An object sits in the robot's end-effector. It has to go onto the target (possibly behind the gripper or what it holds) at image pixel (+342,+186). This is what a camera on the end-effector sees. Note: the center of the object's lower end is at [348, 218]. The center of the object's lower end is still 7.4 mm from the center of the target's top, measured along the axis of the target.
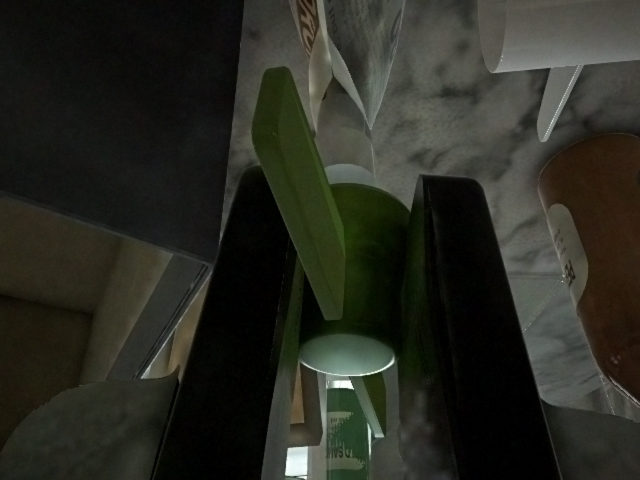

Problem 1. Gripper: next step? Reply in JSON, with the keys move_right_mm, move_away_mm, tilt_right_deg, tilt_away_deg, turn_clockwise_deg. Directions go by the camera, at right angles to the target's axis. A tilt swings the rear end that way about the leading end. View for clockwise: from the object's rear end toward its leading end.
{"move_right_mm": -0.7, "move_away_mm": 2.0, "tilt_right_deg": 4, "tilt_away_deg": 2, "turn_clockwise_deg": 0}
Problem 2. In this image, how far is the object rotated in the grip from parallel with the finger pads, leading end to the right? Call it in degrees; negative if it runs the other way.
0
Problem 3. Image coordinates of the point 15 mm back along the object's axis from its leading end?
[344, 314]
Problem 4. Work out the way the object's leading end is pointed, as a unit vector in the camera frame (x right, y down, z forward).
[0.06, -0.79, 0.61]
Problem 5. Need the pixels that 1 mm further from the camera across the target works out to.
4.5
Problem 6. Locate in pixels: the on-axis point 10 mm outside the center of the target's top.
[345, 242]
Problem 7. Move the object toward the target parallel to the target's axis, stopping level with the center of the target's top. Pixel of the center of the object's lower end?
[346, 177]
